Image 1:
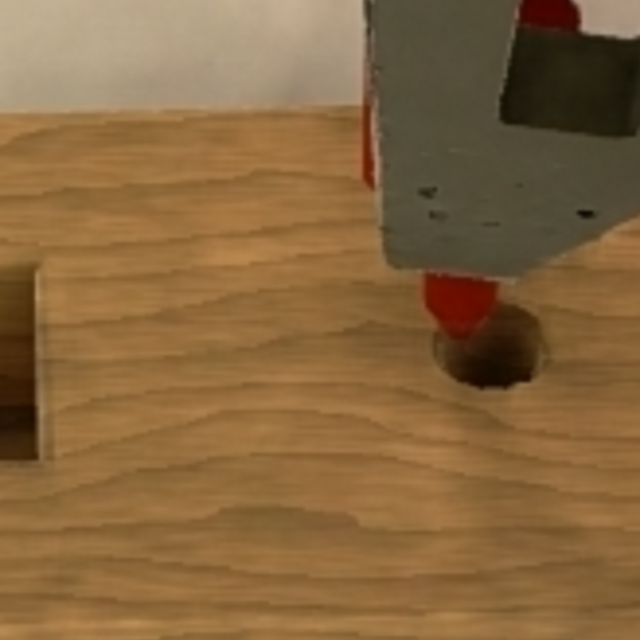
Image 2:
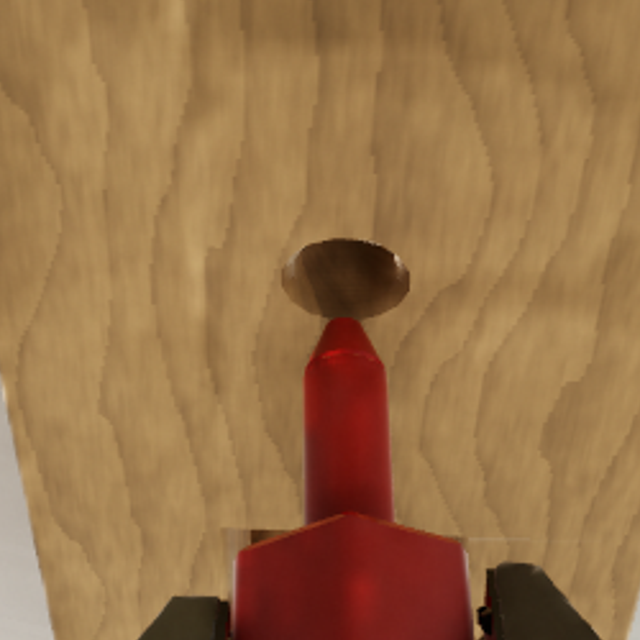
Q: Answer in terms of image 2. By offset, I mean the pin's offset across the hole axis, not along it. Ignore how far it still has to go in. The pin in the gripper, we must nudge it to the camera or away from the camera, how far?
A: To the camera, 3.1 mm.

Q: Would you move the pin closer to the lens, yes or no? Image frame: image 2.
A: Yes

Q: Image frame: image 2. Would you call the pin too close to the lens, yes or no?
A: No

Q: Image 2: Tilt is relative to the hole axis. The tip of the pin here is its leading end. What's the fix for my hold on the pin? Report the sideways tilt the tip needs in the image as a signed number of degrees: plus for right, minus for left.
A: 3°
